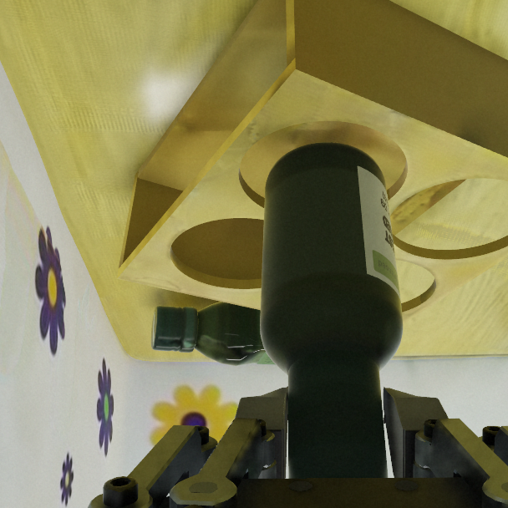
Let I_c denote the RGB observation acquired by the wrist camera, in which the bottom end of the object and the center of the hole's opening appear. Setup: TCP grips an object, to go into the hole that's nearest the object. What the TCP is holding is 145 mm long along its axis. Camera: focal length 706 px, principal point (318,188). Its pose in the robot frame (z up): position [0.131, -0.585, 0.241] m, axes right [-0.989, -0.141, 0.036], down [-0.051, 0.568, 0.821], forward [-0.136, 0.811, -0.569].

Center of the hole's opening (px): (323,175)
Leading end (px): (325,179)
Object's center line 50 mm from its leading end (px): (329,282)
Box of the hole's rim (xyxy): [238, 121, 407, 220]
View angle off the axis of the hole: 54.2°
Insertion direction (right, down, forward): [-0.04, -0.82, 0.57]
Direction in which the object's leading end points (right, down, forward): [-0.02, -0.72, 0.69]
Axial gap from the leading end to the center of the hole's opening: 7.4 mm
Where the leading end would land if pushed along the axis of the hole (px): (324,164)

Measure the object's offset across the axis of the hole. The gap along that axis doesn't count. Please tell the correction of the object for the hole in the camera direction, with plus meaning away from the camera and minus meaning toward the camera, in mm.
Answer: +7.3 mm

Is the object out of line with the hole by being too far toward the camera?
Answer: Yes

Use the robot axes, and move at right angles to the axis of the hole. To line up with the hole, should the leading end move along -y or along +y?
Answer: +y

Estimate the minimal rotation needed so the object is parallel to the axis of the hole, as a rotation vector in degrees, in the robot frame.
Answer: [-9, -2, 0]

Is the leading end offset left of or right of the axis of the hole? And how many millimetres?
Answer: Right, 0.6 mm

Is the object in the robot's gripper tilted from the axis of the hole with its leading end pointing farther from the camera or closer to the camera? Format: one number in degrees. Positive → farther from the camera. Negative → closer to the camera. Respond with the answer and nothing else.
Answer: +9.2

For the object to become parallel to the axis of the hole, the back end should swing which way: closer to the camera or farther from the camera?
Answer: Farther

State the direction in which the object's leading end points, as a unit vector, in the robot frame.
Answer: [-0.03, 0.16, -0.99]

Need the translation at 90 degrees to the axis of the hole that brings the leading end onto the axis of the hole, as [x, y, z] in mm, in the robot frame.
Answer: [-0.7, 7.3, 0.0]
